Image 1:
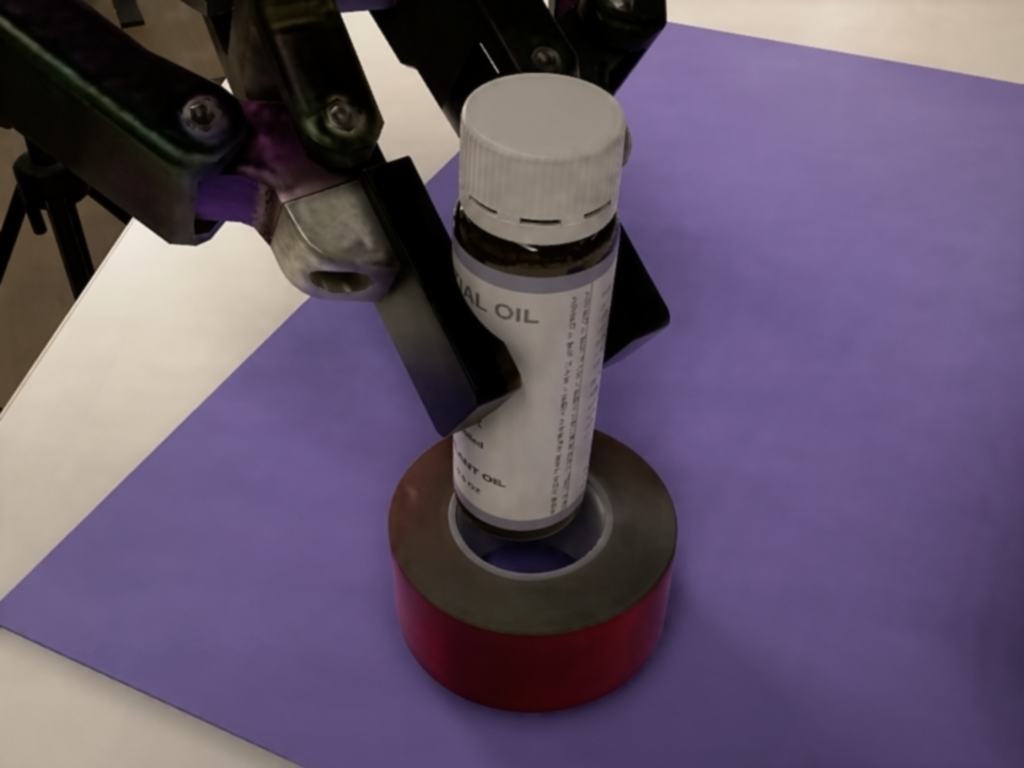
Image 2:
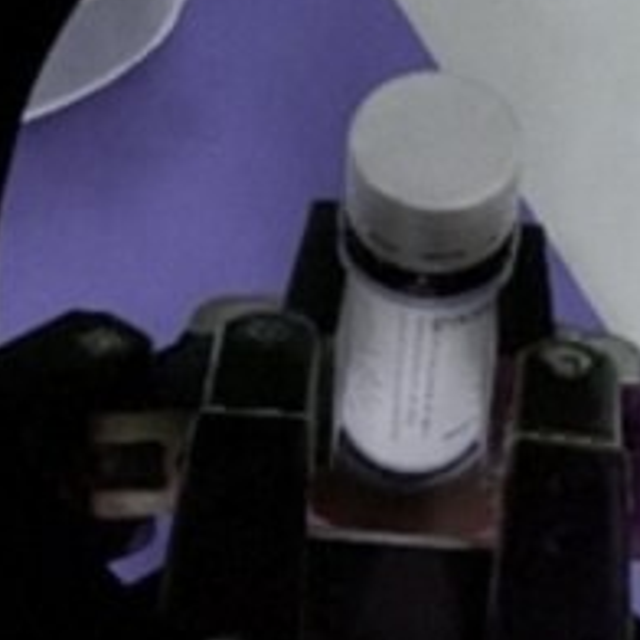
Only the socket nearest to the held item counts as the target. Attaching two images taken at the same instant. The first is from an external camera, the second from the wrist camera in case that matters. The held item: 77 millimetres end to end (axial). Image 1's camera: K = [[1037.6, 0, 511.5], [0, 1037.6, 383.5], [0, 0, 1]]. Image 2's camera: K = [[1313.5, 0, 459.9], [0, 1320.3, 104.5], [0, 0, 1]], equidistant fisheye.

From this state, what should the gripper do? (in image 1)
Swing the held item's back end 2° left and 3° farther from the camera, pivoting on its lower end. Move the held item 2 mm right and 3 mm closer to the camera. Then guide it straight in.

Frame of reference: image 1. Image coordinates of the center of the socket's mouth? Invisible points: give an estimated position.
(529, 512)

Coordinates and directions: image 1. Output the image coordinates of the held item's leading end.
(518, 491)

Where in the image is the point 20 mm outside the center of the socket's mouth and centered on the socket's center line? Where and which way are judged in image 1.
(530, 432)

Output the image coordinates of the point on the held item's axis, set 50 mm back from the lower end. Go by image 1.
(533, 274)

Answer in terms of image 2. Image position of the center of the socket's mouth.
(412, 404)

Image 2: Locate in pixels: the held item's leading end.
(411, 417)

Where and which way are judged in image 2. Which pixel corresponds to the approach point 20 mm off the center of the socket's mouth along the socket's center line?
(416, 356)

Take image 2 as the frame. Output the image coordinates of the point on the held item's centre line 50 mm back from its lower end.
(425, 257)

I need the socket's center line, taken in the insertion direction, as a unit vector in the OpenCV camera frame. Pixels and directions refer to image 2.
[-0.07, 0.58, 0.82]

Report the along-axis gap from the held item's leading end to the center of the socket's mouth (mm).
3 mm

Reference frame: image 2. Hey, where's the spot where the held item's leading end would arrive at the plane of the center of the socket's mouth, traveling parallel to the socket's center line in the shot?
(410, 422)

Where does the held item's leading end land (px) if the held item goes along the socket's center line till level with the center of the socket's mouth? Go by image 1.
(518, 501)
